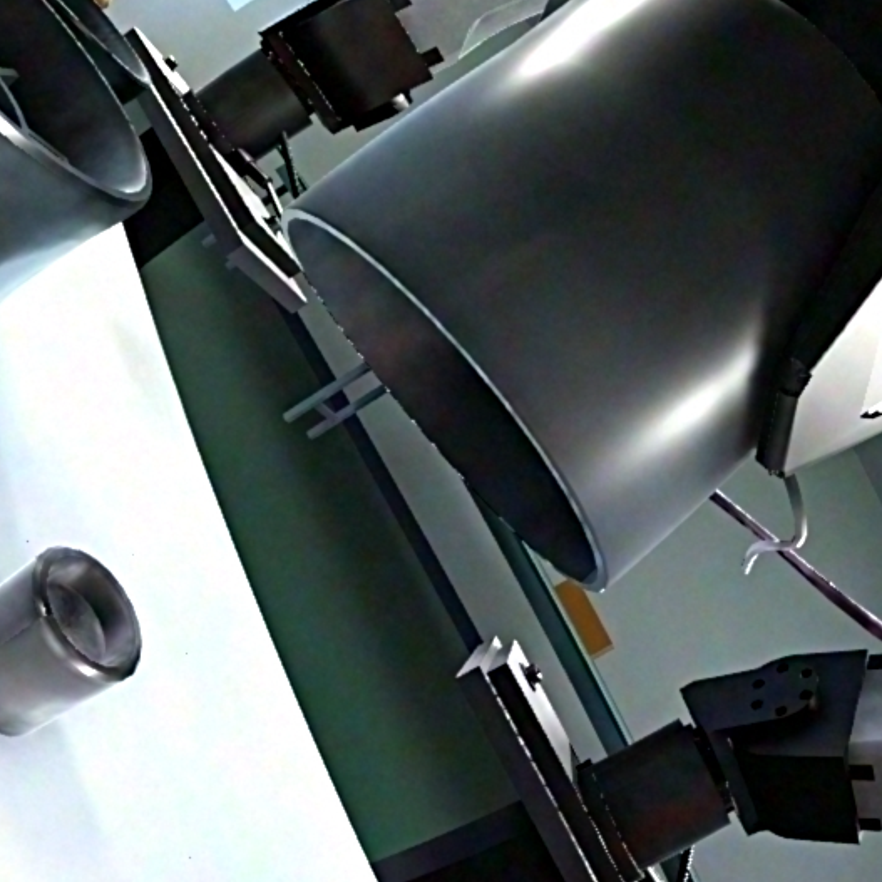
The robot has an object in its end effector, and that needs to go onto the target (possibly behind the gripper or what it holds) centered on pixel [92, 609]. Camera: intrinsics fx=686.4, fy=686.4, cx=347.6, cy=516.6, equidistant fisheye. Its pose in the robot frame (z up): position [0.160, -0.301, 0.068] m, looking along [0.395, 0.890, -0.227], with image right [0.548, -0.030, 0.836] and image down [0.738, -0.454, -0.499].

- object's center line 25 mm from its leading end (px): [599, 271]
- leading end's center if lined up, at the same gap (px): [428, 397]
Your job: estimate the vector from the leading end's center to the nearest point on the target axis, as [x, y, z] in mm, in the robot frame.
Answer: [-3.5, -6.3, 0.0]
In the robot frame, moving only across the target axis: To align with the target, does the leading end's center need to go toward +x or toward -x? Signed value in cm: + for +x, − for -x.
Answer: -0.35
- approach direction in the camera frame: [-0.84, 0.50, 0.23]
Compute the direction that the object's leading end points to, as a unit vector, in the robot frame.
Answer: [0.07, -0.23, -0.97]
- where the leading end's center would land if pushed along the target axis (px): [125, 600]
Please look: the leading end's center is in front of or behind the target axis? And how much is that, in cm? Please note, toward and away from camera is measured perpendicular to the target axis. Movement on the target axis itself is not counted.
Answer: 0.71 cm behind
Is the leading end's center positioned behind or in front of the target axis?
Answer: behind
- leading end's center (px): [436, 406]
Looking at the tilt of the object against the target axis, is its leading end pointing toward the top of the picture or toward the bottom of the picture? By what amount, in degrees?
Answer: 8° down
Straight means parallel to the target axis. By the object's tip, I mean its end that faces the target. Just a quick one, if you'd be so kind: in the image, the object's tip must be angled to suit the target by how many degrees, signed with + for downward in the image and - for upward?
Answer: -8°
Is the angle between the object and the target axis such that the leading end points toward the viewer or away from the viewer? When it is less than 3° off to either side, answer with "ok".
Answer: toward
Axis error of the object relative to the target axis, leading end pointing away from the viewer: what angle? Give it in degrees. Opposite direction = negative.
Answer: -11
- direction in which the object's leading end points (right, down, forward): [-0.76, 0.64, 0.05]
